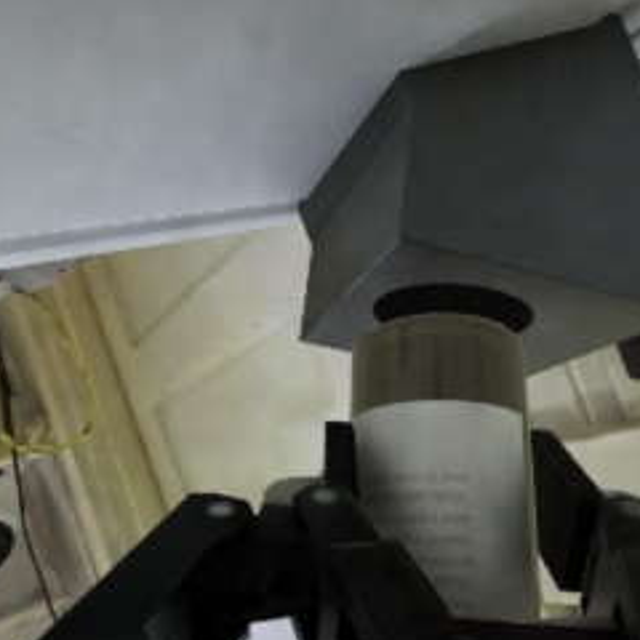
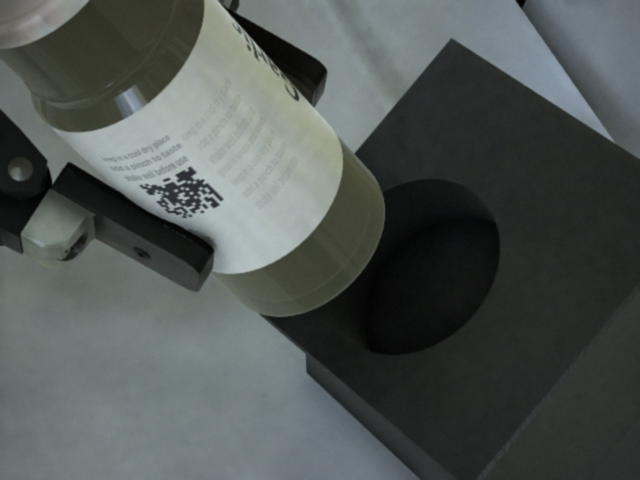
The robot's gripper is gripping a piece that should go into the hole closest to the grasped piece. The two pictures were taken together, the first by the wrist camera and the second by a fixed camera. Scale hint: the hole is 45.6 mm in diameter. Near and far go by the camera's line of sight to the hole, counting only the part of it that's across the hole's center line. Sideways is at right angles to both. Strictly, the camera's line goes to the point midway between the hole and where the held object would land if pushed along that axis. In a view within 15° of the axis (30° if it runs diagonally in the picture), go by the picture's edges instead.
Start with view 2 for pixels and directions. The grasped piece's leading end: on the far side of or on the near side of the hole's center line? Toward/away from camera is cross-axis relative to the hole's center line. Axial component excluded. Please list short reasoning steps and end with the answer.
View 2: leading end at [308, 240], hole at [410, 265]
View 1: leading end at [436, 346], hole at [451, 316]
Let g be the gap along the axis, d the offset away from view 2's camera, and s the offset downward in view 2
s ≈ 12.2 mm
In view 2 it looks 21.2 mm out along the axis: 0.6 g + 0.8 d - 0.02 s = 21.2
In view 1 it looks 8.0 mm out along the axis: 0.93 g - 0.32 d - 0.18 s = 8.0
Solving: g = 16.0 mm, d = 14.8 mm
Answer: far side
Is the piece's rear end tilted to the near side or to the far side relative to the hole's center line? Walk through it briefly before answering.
If it were straight, the piece would be seen about 39° from end-on
It's seen about 46° from end-on
Its rear end leans 46 - 39 = 7° to the far side, so its leading end points to the near side
Answer: far side
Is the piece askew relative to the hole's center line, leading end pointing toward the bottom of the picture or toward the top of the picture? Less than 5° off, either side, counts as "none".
none
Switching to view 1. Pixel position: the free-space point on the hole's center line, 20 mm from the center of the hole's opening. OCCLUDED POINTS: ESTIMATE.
[446, 382]
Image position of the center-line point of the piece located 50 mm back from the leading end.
[439, 543]
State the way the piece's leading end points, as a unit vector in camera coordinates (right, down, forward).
[0.05, -0.94, 0.35]
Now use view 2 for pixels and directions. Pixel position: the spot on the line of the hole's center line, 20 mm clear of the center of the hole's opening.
[373, 228]
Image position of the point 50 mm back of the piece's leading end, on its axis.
[193, 123]
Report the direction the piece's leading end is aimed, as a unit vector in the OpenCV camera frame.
[0.50, 0.51, 0.70]
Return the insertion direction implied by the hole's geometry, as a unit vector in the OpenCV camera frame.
[0.46, 0.43, 0.78]
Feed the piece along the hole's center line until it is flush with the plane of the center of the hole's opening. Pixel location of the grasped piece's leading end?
[339, 269]
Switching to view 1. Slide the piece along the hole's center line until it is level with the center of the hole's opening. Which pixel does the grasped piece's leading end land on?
[440, 289]
